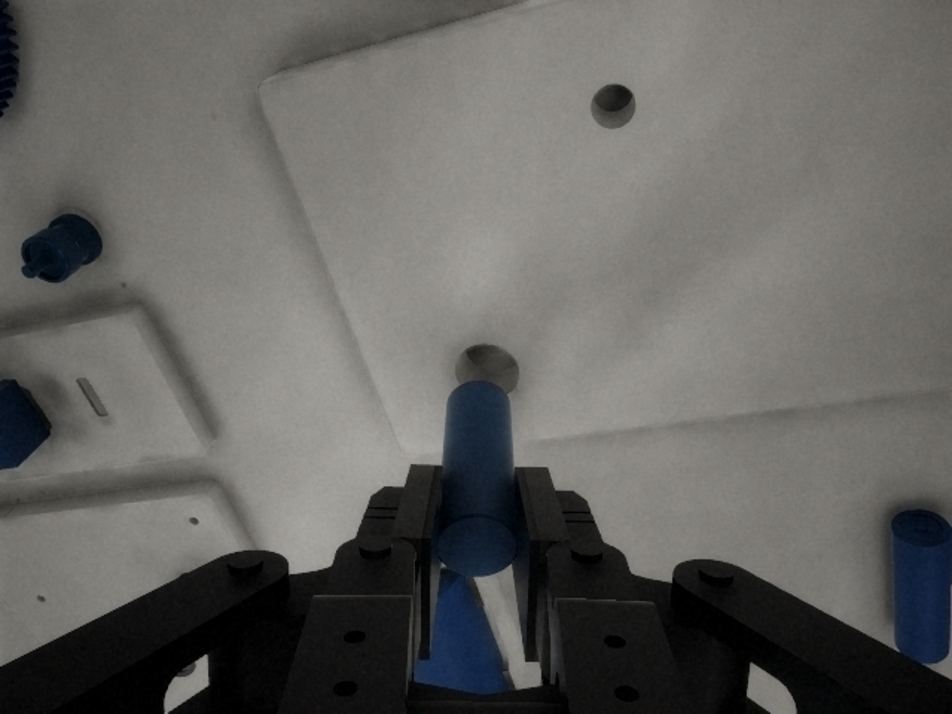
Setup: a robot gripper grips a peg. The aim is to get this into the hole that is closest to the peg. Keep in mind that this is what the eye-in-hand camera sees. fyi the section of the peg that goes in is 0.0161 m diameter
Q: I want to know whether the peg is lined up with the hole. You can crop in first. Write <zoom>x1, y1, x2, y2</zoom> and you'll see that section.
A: <zoom>310, 270, 610, 570</zoom>
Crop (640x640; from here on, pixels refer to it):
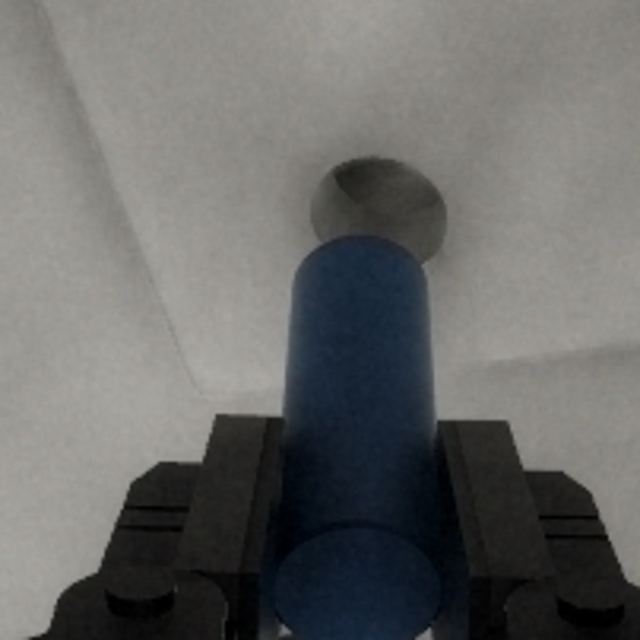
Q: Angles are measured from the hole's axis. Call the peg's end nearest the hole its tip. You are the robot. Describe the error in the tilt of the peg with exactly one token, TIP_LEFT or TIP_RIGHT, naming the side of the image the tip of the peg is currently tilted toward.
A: TIP_LEFT
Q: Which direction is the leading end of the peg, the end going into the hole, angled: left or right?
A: left
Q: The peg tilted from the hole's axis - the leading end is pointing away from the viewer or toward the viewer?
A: Away
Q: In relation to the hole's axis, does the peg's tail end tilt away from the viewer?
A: No
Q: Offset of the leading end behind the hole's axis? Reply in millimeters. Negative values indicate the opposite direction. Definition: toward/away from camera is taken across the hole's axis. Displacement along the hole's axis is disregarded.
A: 2.3
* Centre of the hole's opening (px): (378, 217)
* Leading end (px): (360, 291)
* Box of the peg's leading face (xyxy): [291, 232, 428, 349]
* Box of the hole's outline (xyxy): [310, 158, 445, 274]
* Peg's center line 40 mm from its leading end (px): (359, 516)
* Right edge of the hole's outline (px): (445, 234)
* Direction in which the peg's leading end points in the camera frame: [0.01, -0.47, 0.88]
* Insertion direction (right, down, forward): [0.15, -0.52, 0.84]
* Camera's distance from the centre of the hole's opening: 19.8 cm
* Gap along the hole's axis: 12.4 mm
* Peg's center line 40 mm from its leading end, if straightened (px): (299, 534)
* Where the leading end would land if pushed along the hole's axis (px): (374, 233)
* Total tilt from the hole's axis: 9 degrees
